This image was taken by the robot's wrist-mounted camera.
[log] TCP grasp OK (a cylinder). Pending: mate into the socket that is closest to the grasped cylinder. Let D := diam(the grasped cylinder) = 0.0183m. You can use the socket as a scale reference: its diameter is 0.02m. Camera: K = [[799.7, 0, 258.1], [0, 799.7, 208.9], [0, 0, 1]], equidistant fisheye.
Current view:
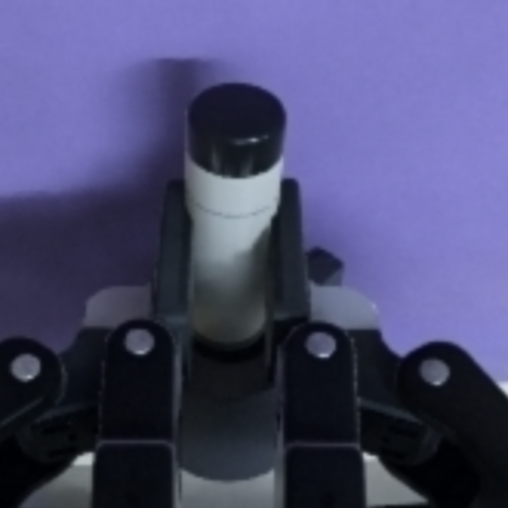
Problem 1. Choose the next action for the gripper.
Tilt the cylinder's rear end 5° away from the camera, pivoting on its leading end. Move the cylinder 0.7 mm right and 2.3 mm towards the camera. Then push it straight in.
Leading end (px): (226, 319)
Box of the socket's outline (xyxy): [186, 298, 273, 363]
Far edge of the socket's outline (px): (230, 298)
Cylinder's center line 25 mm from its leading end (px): (230, 244)
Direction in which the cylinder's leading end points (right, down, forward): [-0.06, 0.72, 0.69]
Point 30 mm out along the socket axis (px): (232, 229)
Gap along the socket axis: 0.9 mm
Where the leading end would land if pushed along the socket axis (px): (226, 322)
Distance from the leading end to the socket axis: 2.4 mm
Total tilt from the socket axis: 5°
